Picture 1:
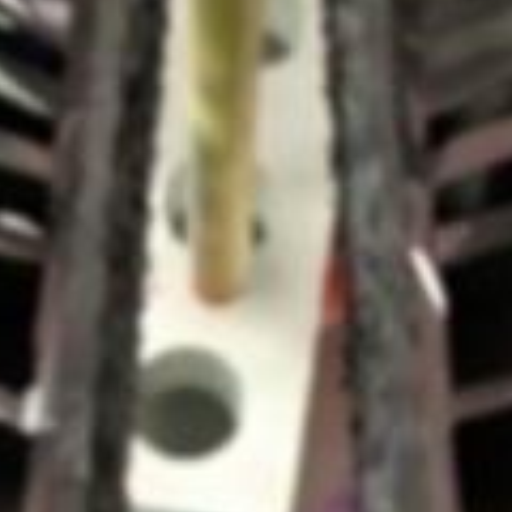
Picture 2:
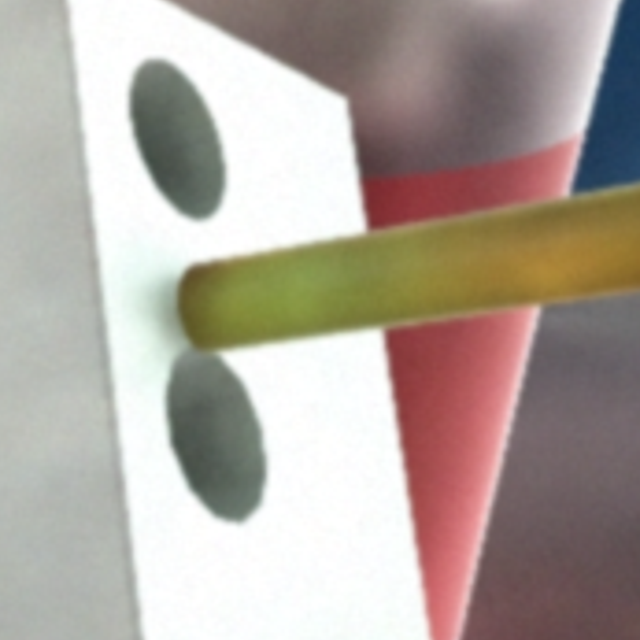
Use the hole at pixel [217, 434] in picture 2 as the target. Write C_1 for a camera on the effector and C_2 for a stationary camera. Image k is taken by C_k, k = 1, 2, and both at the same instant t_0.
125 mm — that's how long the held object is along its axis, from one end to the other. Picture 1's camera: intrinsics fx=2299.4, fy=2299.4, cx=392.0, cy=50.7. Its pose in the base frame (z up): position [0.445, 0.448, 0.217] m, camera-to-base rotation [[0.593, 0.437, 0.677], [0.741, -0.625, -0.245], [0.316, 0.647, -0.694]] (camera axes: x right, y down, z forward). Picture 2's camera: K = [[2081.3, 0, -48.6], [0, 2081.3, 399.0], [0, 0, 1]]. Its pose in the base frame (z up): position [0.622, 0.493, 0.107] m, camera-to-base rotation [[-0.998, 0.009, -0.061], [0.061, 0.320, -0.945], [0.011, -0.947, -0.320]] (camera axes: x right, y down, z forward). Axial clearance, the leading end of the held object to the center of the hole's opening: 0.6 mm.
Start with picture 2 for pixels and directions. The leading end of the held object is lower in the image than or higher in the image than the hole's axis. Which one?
higher
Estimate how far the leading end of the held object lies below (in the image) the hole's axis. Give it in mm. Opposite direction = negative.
-8.1
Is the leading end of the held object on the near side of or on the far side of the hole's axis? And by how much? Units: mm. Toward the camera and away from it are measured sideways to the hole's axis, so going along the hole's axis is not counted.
1.6 mm to the far side
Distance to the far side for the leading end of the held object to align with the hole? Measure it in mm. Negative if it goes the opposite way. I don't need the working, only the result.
-1.6
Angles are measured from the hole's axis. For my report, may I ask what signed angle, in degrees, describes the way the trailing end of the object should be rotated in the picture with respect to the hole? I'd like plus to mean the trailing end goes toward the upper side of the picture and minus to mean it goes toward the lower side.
+7°
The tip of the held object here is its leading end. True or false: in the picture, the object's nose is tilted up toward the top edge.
True
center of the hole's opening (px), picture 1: (220, 203)
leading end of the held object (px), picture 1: (217, 280)
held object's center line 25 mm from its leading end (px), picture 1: (222, 167)
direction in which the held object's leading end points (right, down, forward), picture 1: [-0.08, 0.49, 0.87]
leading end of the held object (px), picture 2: (201, 308)
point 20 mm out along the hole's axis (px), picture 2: (506, 354)
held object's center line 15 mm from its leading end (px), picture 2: (415, 273)
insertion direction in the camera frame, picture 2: [-0.77, 0.25, 0.59]
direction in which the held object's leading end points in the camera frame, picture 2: [-0.79, 0.12, 0.60]
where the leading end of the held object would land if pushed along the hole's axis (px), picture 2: (193, 311)
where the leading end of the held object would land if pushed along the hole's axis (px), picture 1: (217, 282)
